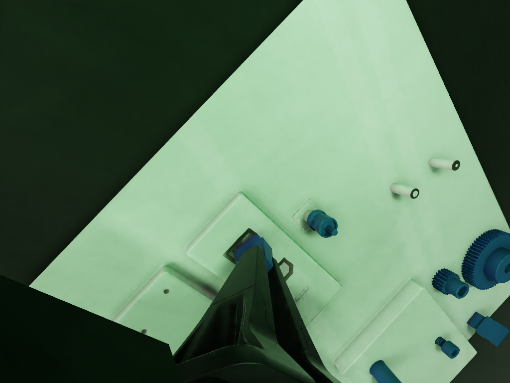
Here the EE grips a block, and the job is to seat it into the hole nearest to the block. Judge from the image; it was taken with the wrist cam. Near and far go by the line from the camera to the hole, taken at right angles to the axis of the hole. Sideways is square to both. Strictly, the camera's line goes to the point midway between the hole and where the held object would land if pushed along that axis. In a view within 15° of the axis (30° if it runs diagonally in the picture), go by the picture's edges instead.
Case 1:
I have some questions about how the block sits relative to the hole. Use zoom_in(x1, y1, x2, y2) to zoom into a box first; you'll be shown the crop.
zoom_in(210, 200, 310, 300)
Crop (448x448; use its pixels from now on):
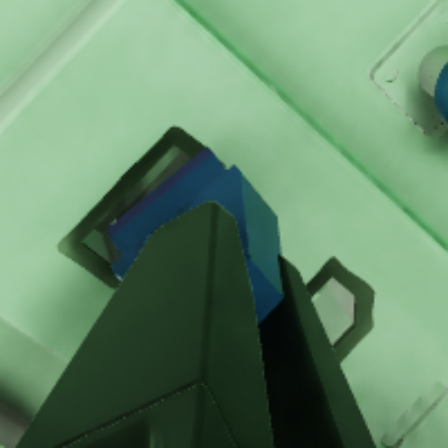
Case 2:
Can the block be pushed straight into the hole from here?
No. Tilt the block's back end 3.7 degrees toward the viewer, pivoting on its leading end. Turn it 8.2 degrees anticlockwise, as seen from its back end. Move the block 3.5 mm to the left. Then guide it straight in.
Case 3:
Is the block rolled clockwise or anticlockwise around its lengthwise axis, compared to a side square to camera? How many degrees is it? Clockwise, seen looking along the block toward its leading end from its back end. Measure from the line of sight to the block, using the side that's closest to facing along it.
Anticlockwise, 8.4 degrees
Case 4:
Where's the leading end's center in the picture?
(170, 201)
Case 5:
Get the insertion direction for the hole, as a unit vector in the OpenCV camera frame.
[-0.28, -0.26, 0.92]
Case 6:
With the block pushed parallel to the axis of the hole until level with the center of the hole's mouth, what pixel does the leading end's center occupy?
(166, 195)
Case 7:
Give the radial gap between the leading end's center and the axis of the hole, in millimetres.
3.5 mm
